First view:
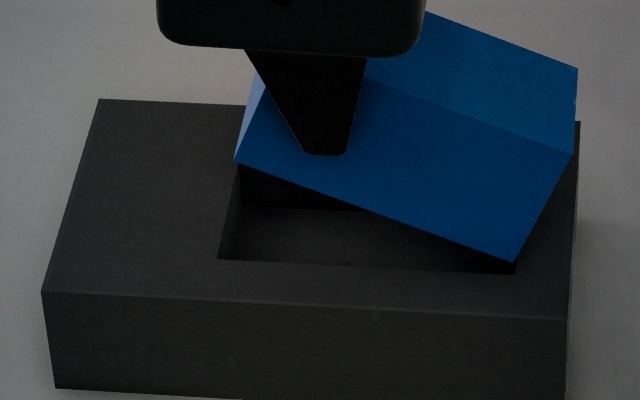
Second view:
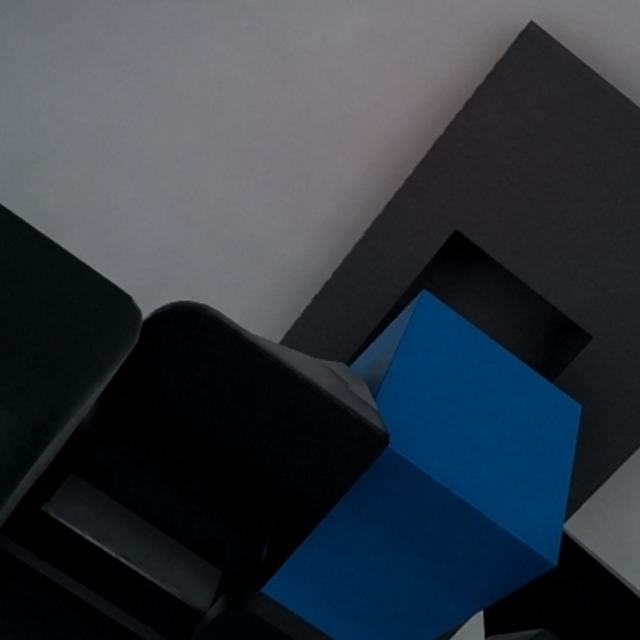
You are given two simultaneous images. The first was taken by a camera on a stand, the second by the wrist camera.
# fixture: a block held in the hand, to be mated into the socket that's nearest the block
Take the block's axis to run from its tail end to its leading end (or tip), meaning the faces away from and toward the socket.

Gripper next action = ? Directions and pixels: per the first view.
Tilt the block's tail end 22 degrees left, pivoting on its leading end. Move the block 2.8 mm left and 2.7 mm farther from the camera. Then slide it straight in.
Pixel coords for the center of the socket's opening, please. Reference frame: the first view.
(372, 217)
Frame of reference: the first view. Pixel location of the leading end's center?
(381, 168)
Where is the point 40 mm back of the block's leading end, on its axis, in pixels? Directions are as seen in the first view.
(435, 57)
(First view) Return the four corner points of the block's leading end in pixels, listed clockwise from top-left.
(253, 76), (520, 175), (513, 263), (232, 161)
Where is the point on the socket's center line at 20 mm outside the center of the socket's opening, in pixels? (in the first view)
(370, 161)
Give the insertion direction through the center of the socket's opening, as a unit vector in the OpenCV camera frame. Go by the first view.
[0.04, 0.76, 0.65]
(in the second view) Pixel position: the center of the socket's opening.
(417, 407)
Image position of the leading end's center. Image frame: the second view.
(394, 444)
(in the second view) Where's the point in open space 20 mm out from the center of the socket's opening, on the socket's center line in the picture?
(410, 442)
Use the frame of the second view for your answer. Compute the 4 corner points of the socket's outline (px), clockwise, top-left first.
(455, 228), (593, 337), (383, 566), (257, 471)
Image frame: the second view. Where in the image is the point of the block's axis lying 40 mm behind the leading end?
(337, 591)
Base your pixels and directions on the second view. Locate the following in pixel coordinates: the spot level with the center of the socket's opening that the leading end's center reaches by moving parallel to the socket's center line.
(402, 410)
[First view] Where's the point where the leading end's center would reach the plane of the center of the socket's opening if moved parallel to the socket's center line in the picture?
(382, 223)
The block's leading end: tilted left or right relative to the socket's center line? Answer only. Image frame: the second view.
right
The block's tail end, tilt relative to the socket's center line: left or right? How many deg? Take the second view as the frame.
left, 6 degrees
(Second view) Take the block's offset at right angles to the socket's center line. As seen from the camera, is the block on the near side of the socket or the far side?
far
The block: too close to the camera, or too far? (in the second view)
Too far
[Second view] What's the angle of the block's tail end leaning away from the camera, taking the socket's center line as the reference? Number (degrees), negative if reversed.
21
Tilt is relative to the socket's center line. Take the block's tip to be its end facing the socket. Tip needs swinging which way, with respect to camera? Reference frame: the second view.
Away from the camera.
